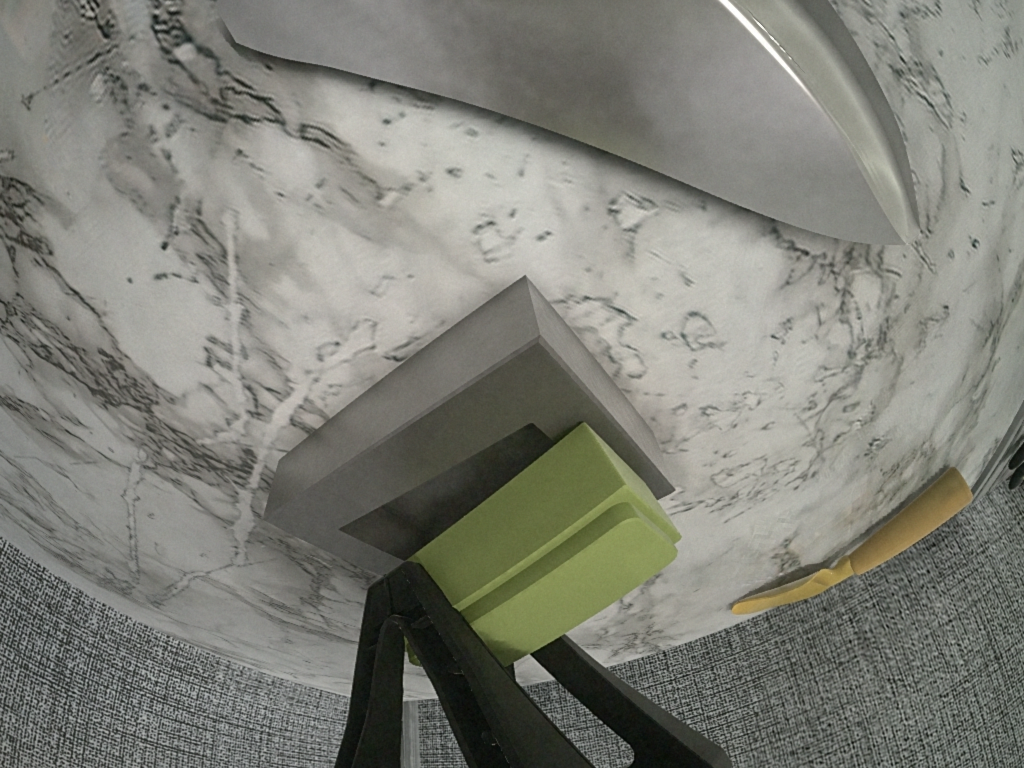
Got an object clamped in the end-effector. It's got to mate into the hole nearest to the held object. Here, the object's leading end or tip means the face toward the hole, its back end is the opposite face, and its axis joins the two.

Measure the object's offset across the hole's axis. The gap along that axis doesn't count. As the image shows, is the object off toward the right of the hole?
Yes
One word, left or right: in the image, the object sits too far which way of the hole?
right
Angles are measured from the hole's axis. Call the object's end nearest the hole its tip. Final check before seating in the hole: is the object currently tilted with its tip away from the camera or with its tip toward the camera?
It is tilted with its tip 8.1° away from the camera.
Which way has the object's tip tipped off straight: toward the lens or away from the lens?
Away from the lens, by 8.1°.
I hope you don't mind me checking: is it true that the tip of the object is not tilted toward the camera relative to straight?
Yes
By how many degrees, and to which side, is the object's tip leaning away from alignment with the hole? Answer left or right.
11.1 degrees, left
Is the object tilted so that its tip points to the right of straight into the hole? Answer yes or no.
no
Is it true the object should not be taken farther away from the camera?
No
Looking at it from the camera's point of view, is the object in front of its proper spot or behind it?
front
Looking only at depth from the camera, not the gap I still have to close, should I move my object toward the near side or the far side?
Toward the far side.
